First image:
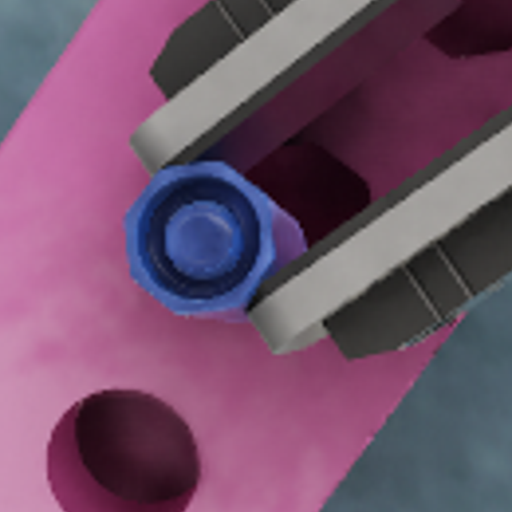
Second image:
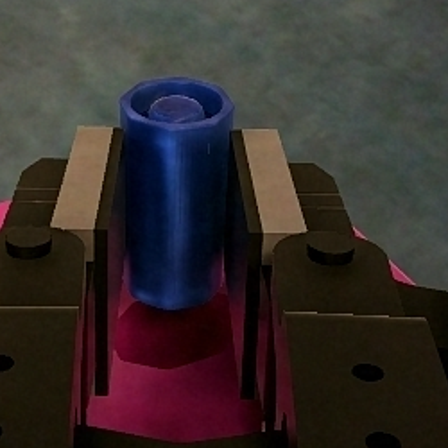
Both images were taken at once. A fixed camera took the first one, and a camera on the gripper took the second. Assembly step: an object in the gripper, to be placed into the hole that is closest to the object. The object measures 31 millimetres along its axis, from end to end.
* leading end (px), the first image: (245, 259)
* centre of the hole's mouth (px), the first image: (294, 225)
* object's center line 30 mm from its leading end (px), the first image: (199, 237)
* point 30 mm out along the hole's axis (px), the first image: (272, 252)
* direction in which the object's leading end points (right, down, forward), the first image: [0.14, 0.07, 0.99]
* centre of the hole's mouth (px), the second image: (175, 326)
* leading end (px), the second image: (172, 280)
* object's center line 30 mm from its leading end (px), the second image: (176, 108)
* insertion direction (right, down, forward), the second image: [0.19, 0.89, 0.41]
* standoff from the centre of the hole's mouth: 3.8 mm
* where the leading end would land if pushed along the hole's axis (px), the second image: (176, 301)
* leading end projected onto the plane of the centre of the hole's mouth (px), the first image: (248, 256)
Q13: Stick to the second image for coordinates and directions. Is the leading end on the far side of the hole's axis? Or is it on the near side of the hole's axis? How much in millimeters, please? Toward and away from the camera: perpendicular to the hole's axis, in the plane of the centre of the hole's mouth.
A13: far side, 6.7 mm
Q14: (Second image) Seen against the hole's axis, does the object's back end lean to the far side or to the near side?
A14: near side
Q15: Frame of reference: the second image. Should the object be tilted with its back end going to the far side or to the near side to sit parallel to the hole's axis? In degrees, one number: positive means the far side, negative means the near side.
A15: +5
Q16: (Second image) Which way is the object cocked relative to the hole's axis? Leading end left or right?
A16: left
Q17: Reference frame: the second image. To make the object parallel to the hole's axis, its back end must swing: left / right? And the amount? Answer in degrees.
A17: left, 10°
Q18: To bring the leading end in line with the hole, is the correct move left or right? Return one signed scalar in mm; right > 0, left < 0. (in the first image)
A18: +5.6
